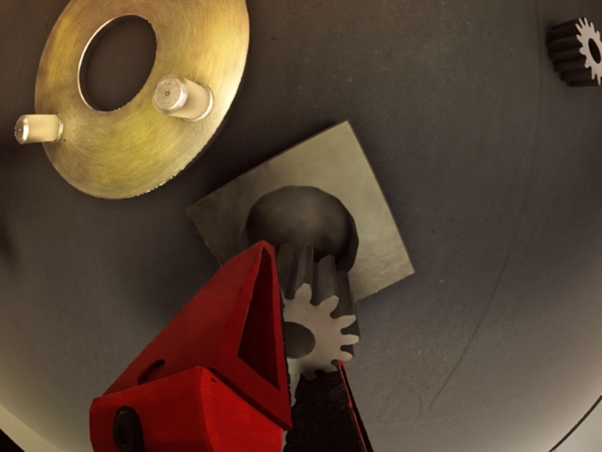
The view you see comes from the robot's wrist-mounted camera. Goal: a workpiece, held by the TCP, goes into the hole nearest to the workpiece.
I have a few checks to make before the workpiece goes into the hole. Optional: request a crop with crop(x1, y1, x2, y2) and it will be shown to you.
crop(170, 100, 440, 370)
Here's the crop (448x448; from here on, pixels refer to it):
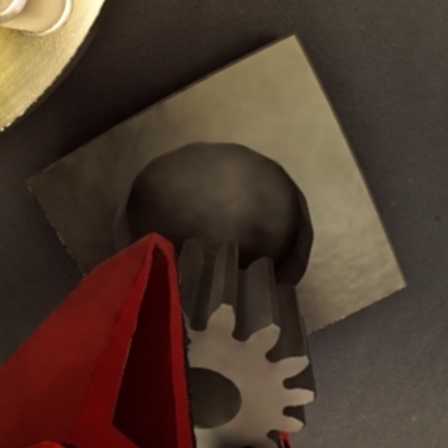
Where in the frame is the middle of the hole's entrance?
[212, 242]
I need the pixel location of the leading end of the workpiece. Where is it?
[208, 321]
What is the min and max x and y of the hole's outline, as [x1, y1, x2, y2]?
[112, 142, 312, 327]
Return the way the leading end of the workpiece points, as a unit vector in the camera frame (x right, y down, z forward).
[0.06, -0.34, 0.94]
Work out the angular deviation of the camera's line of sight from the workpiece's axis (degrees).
35°
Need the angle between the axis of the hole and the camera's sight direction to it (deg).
22°
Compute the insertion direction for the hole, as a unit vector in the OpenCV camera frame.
[0.01, -0.30, 0.95]
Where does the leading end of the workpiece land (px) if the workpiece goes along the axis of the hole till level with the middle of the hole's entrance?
[208, 310]
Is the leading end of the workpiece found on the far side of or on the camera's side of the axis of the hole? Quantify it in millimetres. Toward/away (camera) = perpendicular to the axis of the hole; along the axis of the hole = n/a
Far side, 17 mm
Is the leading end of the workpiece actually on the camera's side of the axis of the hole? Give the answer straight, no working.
No
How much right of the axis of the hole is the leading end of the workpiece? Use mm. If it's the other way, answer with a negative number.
0
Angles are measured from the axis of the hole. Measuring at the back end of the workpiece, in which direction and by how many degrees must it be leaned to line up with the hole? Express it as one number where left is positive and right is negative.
-3°
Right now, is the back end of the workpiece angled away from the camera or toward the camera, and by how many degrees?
Away from the camera, 3 degrees
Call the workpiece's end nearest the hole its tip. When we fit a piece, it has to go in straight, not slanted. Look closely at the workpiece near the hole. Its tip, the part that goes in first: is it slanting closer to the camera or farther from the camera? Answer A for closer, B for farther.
A
